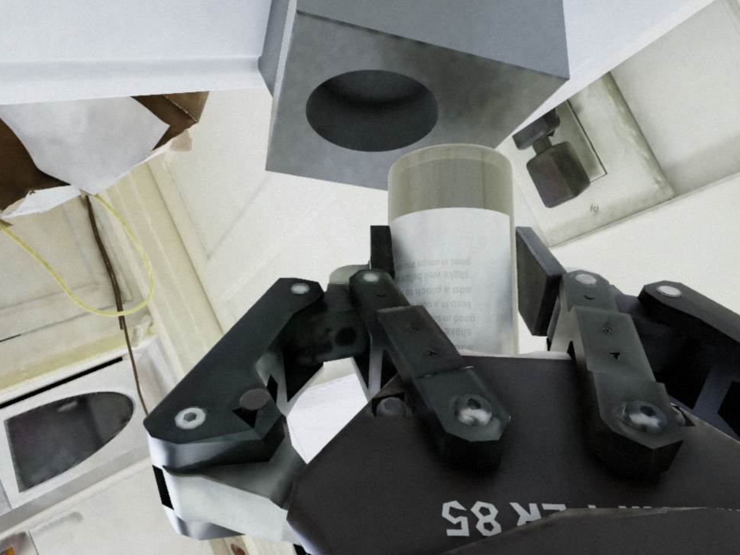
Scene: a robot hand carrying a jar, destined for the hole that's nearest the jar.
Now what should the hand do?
Swing the jar's tail end 6° nearer to the camera, pivoting on its leading end. Move the jar 27.1 mm to the left and 13.6 mm nearer to the camera. Then push it straight in.
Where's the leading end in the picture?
(448, 168)
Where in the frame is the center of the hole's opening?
(371, 116)
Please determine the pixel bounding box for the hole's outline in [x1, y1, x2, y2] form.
[305, 70, 438, 151]
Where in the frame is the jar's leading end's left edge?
(389, 170)
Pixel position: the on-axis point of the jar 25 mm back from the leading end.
(449, 236)
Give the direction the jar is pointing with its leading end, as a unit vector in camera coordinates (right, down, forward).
[0.02, -0.98, 0.17]
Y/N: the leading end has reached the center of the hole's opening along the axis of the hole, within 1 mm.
no
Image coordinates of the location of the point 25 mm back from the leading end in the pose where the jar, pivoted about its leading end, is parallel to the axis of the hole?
(449, 233)
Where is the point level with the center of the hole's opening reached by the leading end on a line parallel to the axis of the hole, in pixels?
(448, 136)
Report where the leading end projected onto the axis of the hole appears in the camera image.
(370, 149)
